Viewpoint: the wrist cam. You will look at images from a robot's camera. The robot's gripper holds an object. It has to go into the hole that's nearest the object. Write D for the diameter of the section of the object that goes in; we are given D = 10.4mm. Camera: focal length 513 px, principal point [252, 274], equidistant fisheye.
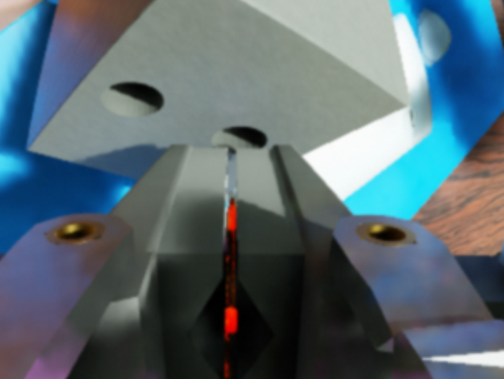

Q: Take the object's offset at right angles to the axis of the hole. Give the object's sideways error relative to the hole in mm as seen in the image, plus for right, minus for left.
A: -1.8 mm
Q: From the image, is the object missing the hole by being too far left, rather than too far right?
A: Yes
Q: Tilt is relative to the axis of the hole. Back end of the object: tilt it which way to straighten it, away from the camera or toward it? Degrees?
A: Away from the camera, 17°
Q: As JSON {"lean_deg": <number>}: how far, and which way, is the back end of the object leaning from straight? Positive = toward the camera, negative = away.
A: {"lean_deg": 17}
